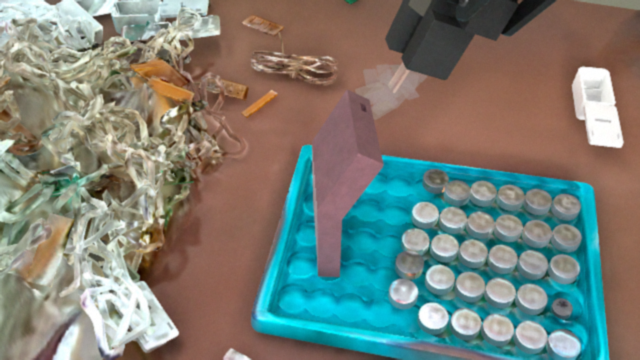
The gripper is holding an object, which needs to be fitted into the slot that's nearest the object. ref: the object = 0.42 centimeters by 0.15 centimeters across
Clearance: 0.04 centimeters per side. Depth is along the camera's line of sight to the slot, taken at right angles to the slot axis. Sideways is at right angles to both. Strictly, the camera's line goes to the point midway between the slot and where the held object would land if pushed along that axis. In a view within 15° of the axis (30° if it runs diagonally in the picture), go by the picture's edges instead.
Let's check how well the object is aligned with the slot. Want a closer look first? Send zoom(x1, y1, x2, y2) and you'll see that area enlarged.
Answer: zoom(330, 40, 460, 170)
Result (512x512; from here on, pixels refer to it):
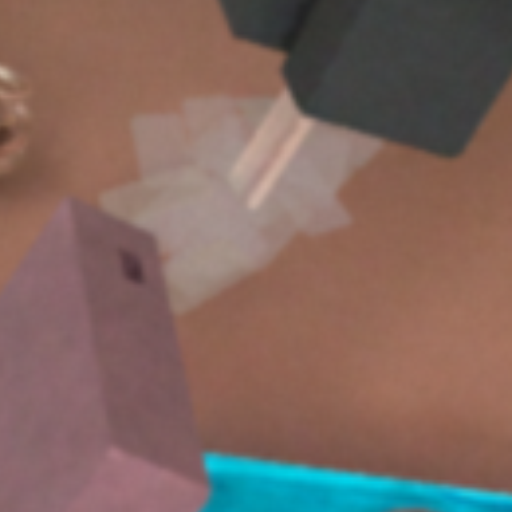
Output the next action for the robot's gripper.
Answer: Swing the object's rear end 2 deg right, pivoting on its leading end. Twist it 16 deg clockwise, as seen from its rear end. Shift the object 4.3 mm left and 8.2 mm farther from the camera. Then guide it straight in.
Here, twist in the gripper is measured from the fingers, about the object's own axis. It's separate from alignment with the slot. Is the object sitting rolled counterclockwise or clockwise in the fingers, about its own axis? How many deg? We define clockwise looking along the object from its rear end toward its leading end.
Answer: Unclear from this view: somewhere between 19 deg clockwise and 20 deg counterclockwise. I'd look again from closer, or from another side.
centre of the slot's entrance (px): (131, 266)
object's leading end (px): (240, 195)
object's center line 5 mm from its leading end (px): (270, 149)
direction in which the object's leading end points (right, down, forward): [-0.45, 0.71, 0.54]
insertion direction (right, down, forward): [-0.49, 0.69, 0.53]
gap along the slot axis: 15.2 mm
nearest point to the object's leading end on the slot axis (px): (221, 139)
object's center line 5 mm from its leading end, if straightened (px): (273, 150)
